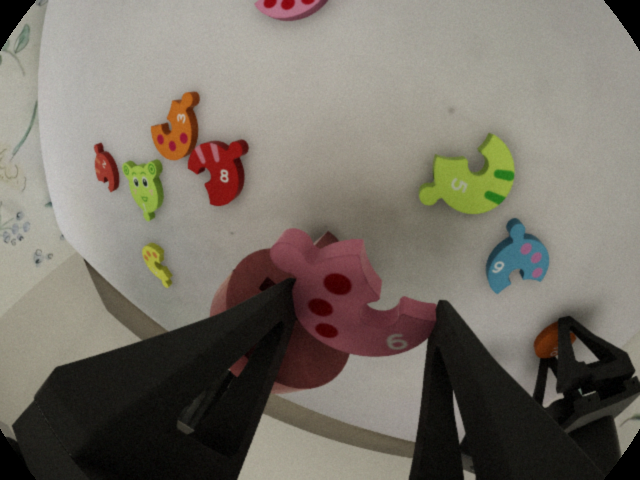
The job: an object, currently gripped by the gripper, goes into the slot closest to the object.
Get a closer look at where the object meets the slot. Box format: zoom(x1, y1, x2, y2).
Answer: zoom(230, 200, 480, 450)
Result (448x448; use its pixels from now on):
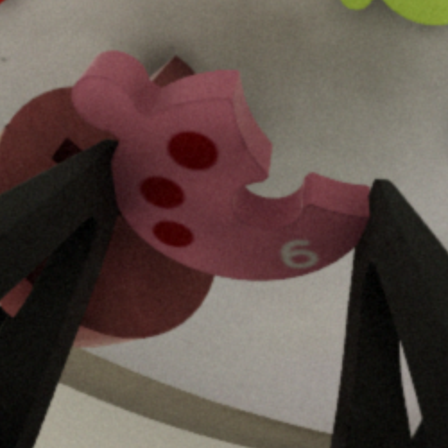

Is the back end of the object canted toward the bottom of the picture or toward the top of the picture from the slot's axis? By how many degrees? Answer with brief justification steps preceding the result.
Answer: Leading end at (158, 233)
30 mm back along its center line: (264, 180)
If it were straight, that would be at (263, 179)
The difference has a component of 1.6 px toward the bottom of the picture
At about 5.45 px/mm, that's 1.6 / 5.45 = 0.3 mm
Its back end leans asin(0.3 / 30) = 1° that way, so its leading end points toward the top of the picture
=> down, 1°

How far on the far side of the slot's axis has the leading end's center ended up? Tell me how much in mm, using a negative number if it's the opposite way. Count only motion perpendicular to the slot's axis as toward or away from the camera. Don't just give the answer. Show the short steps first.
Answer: Leading end at (158, 233), slot at (123, 201)
Gap along the axis ≈ 16.5 mm
Pushed straight in, it lands at (116, 253)
Its miss has a component of 31.5 px to the near side
Scale that way ≈ 2.96 px/mm
Offset = 31.5 / 2.96 = 10.6 mm
=> -10.6

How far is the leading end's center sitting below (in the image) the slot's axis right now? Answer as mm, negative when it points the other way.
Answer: 10.8

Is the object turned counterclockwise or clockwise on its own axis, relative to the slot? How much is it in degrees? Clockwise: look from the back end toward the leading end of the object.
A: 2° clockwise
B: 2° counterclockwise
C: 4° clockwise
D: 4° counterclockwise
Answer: B

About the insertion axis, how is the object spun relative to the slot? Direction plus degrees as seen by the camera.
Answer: CCW 2°

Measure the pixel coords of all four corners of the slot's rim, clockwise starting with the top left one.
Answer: (66, 136), (186, 237), (178, 261), (51, 158)

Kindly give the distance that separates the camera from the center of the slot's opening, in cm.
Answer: 12.2 cm

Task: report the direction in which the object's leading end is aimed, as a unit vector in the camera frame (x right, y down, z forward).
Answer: [-0.63, 0.53, 0.56]

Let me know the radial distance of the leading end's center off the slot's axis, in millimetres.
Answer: 15.2 mm
